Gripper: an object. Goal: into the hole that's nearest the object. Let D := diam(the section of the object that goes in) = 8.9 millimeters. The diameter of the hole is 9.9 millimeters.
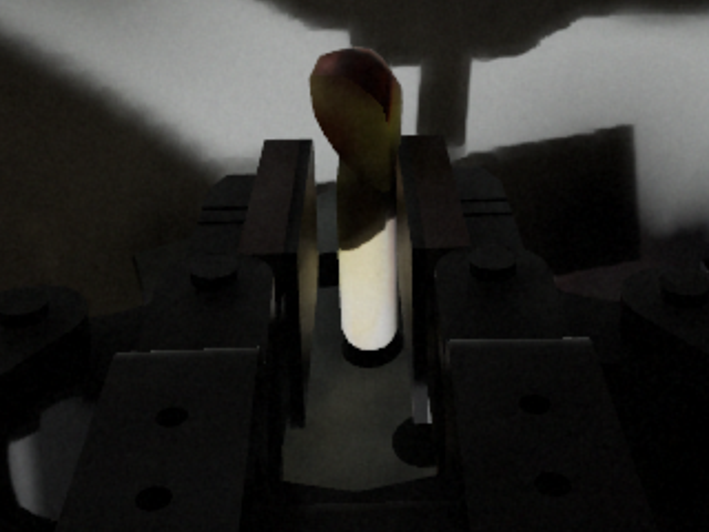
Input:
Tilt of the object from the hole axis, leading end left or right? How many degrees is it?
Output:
left, 4.9°
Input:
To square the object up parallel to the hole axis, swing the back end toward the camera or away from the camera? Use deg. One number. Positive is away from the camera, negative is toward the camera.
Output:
11.5
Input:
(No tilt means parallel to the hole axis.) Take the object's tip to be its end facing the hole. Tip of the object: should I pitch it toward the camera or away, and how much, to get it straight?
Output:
Toward, 11.5°
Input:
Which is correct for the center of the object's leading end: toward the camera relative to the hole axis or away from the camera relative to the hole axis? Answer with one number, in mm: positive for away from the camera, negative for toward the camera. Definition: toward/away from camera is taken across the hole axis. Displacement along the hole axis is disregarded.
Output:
0.6
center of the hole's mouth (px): (372, 345)
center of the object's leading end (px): (370, 331)
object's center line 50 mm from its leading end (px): (362, 88)
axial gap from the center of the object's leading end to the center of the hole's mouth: 2.4 mm
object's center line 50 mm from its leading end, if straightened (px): (323, 52)
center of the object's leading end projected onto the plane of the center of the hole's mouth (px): (372, 342)
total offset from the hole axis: 0.6 mm
